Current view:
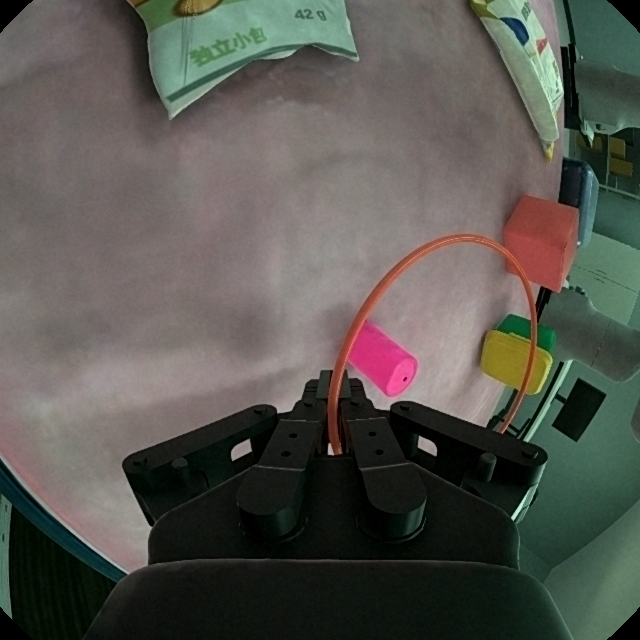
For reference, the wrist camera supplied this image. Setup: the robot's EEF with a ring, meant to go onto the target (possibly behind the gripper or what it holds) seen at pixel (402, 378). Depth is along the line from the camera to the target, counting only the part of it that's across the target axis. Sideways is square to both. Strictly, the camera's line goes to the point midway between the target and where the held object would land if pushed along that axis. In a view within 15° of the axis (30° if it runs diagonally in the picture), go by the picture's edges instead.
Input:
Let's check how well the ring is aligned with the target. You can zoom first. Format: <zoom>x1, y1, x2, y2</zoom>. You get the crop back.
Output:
<zoom>230, 160, 610, 540</zoom>
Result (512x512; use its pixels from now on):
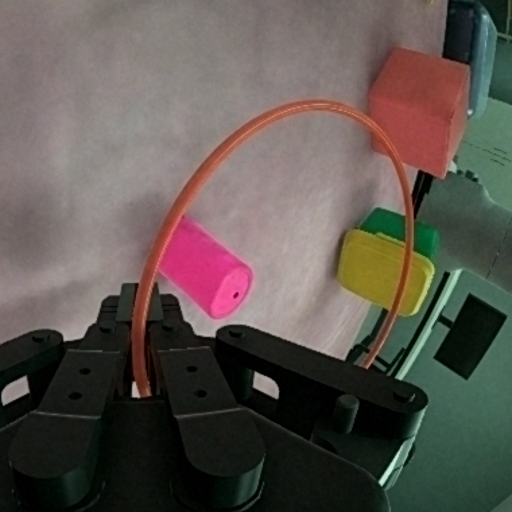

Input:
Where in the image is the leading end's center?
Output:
[308, 297]

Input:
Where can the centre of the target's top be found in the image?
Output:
[232, 293]

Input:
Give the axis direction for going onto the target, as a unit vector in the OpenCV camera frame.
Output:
[-0.53, -0.40, 0.75]

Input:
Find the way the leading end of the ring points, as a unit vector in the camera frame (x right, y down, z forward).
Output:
[-0.33, -0.20, 0.92]

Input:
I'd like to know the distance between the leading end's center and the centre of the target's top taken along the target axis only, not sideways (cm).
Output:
3.25 cm

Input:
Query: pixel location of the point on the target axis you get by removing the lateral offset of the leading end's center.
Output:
[288, 335]

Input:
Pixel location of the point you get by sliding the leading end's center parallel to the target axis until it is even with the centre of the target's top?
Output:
[248, 258]

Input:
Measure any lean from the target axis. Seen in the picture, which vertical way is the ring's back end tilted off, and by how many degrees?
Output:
Up, 3°

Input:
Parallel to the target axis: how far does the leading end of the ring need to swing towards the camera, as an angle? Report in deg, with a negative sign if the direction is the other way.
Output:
19
